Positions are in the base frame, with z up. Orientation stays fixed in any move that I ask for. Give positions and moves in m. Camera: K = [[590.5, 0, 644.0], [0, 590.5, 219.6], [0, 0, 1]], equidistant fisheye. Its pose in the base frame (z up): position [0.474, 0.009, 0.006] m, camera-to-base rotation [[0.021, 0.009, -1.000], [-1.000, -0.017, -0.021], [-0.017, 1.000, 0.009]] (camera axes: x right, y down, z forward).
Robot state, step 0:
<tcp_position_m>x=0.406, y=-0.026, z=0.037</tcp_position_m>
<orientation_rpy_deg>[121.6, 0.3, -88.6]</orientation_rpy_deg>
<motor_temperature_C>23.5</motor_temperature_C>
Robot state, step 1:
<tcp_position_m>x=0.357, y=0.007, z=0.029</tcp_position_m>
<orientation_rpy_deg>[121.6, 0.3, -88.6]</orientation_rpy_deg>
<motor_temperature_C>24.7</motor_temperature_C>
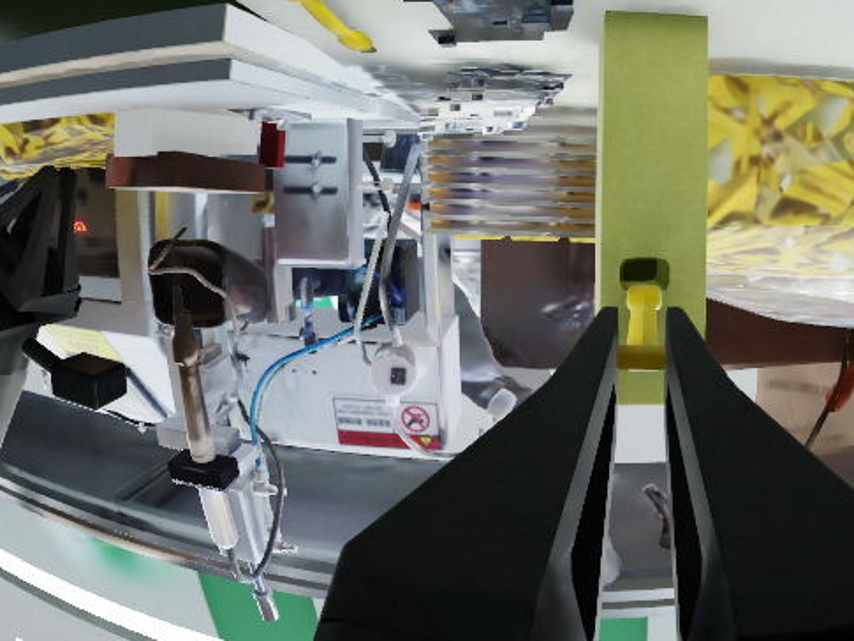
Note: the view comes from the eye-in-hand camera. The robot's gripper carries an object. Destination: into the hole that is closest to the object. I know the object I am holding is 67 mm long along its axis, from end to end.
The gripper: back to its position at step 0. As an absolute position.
x=0.406, y=-0.026, z=0.037

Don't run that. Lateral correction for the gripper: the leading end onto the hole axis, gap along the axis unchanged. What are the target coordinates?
x=0.357, y=0.007, z=0.026

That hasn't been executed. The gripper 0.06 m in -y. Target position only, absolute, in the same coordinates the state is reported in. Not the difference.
x=0.357, y=-0.053, z=0.029
